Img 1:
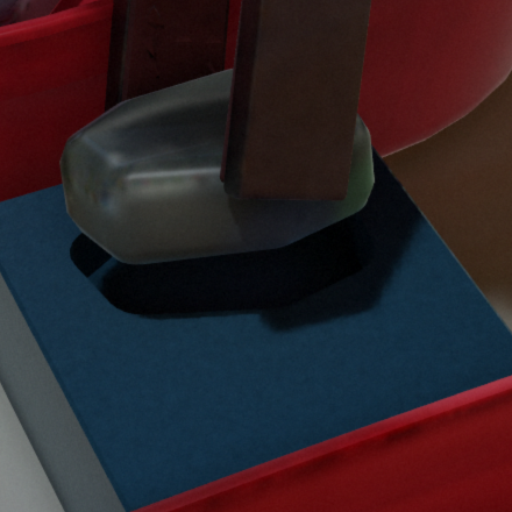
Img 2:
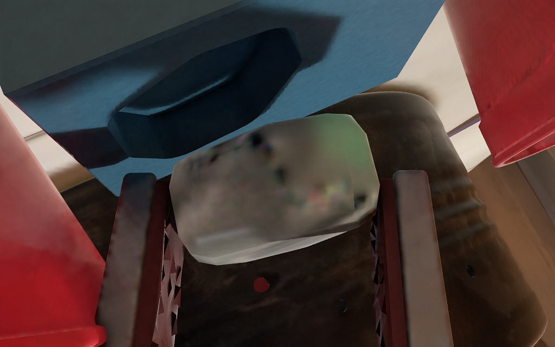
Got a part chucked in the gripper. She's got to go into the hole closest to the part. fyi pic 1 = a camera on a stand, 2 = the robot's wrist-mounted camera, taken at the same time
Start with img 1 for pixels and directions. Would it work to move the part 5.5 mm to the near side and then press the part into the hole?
Not yet. That move goes the wrong way. Swing the part's rear end 4.9 deg right and 10.4 deg to the near side, pivoting on its leading end. Shift the part 5.5 mm to the far side. Then slide it straight in.
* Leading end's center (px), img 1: (222, 215)
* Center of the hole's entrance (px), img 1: (221, 244)
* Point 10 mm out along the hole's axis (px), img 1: (219, 197)
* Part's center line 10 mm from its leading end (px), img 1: (214, 159)
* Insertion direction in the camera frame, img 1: [0.06, 0.75, 0.66]
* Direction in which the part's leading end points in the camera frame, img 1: [0.14, 0.85, 0.51]
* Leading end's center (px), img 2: (264, 151)
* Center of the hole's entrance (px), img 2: (211, 105)
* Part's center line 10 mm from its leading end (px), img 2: (277, 206)
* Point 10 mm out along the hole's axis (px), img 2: (234, 155)
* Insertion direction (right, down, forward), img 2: [-0.42, -0.89, 0.18]
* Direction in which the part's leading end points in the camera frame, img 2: [-0.23, -0.96, 0.19]
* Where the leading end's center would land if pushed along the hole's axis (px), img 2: (239, 97)
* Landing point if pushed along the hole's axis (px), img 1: (224, 267)
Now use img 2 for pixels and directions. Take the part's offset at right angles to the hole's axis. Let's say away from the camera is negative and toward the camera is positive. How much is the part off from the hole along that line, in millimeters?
-2.2 mm
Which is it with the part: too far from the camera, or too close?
Too far from the camera, 2.2 mm.
